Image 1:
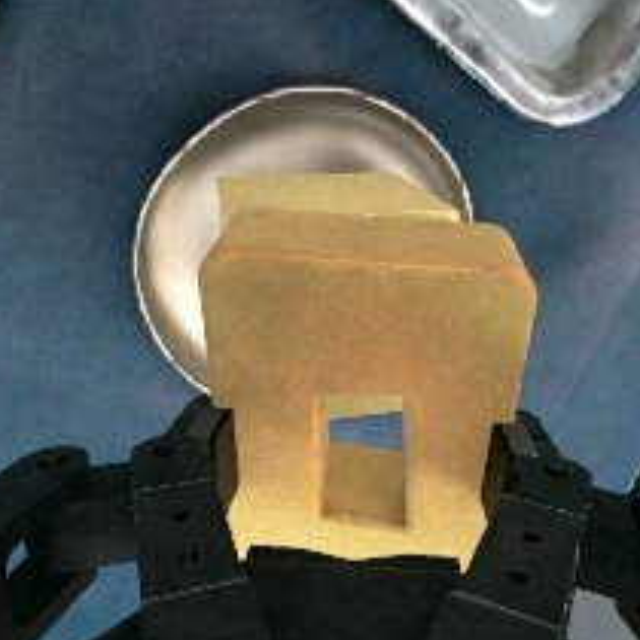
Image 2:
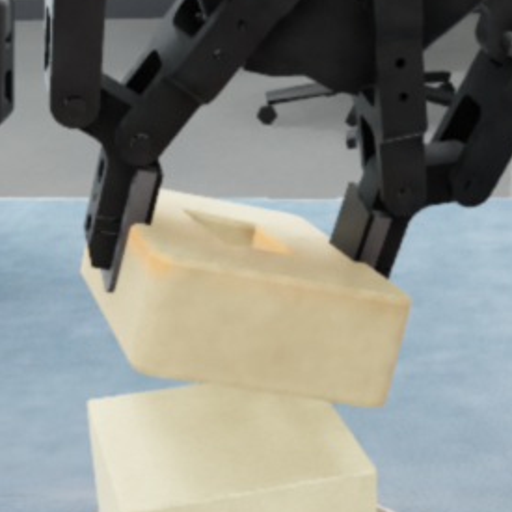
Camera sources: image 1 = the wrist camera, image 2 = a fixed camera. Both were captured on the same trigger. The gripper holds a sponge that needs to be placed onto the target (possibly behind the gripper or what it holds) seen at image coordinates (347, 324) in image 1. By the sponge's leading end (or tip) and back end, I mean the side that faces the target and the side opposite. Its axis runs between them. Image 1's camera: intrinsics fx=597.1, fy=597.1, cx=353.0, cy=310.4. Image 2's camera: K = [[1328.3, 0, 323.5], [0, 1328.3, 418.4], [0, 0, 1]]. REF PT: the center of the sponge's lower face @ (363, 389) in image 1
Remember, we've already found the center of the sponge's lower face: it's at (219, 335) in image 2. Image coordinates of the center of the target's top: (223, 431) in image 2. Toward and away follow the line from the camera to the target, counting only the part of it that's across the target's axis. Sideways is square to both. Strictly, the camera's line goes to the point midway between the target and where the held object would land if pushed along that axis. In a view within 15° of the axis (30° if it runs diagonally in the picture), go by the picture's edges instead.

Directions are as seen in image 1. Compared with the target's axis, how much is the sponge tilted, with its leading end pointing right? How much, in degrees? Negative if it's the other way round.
17

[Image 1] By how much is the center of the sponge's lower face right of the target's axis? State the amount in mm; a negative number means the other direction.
-5.2

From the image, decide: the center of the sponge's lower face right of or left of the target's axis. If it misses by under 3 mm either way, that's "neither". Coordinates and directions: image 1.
left

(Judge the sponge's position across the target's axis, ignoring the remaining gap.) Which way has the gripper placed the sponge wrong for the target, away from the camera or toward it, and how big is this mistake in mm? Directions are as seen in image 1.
Away from the camera, 6.0 mm.

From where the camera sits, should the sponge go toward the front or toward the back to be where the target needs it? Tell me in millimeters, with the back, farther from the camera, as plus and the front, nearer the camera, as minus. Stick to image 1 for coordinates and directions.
-6.0 mm
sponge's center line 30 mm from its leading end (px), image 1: (358, 465)
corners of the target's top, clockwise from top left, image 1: (225, 219), (462, 209), (444, 407), (240, 433)
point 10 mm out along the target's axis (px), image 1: (355, 338)
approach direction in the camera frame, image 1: [-0.24, -0.39, 0.89]
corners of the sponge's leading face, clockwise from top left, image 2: (77, 272), (282, 305), (389, 412), (133, 377)
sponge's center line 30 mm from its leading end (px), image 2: (242, 233)
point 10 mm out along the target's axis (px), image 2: (221, 400)
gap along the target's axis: 26.7 mm
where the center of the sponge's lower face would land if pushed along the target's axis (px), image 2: (224, 419)
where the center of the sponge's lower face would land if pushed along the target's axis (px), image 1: (341, 347)
